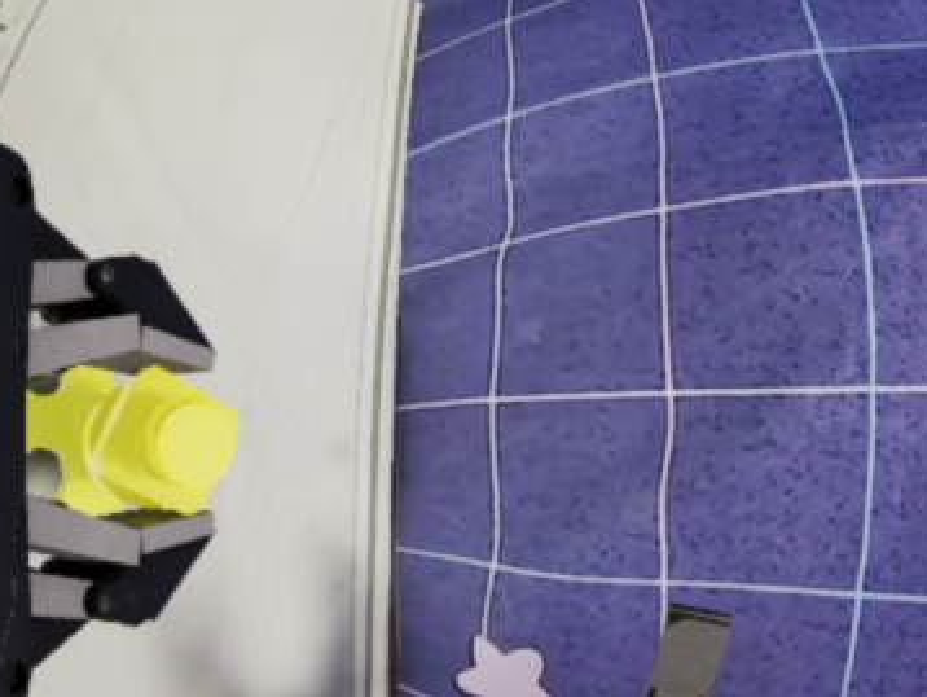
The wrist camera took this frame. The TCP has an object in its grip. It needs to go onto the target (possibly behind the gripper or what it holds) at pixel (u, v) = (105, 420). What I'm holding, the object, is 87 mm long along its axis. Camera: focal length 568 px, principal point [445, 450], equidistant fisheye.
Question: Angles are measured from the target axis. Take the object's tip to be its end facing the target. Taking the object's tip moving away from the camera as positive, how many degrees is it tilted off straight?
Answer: 15°
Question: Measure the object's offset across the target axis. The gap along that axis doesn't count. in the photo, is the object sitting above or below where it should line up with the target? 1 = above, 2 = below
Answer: 2
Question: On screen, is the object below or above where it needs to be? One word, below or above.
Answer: below
